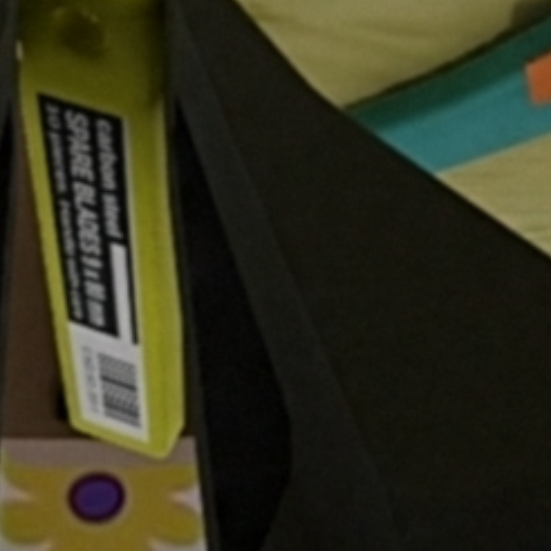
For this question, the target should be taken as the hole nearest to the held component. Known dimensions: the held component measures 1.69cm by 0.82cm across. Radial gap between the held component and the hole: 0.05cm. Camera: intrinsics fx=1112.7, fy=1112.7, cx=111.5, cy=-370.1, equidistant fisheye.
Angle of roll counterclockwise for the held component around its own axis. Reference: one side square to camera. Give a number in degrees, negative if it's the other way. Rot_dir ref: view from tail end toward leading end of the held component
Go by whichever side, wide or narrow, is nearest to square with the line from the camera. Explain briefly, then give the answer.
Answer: Across its leading end, its midline runs from (80, 409) to (175, 443)
Square to the camera, that would run from (75, 430) to (179, 422)
So it's rolled about 29° clockwise
So: -29
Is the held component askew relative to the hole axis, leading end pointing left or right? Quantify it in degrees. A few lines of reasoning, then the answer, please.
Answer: Leading end at (127, 426)
50 mm back along its center line: (112, 266)
If it were straight, that would be at (119, 343)
The difference has a component of 7.0 px left
At about 7.93 px/mm, that's 7.0 / 7.93 = 0.9 mm
Its tail end leans asin(0.9 / 50) = 1° that way, so its leading end points right
So: 1° right
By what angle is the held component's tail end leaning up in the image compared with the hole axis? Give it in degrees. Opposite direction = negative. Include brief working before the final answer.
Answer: Leading end at (127, 426)
50 mm back along its center line: (112, 266)
If it were straight, that would be at (119, 343)
The difference has a component of 80.6 px up in the image
At about 7.05 px/mm, that's 80.6 / 7.05 = 11.4 mm
Its tail end leans asin(11.4 / 50) = 13° that way, so its leading end points down in the image
So: 13
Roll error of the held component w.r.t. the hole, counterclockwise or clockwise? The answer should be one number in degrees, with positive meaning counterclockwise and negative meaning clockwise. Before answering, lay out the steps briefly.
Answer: Across its leading end, its midline runs from (80, 409) to (175, 443)
Matched to the hole, that would run from (75, 427) to (179, 425)
So it's rolled about 25° clockwise
So: -25
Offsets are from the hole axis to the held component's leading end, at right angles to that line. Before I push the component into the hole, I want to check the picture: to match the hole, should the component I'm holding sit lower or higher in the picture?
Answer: higher
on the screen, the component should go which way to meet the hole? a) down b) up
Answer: b
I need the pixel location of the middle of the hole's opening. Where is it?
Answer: (103, 395)
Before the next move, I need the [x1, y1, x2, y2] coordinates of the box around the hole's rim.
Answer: [49, 369, 158, 420]
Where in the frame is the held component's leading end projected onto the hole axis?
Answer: (102, 390)
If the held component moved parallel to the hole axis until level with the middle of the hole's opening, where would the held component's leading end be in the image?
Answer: (127, 431)
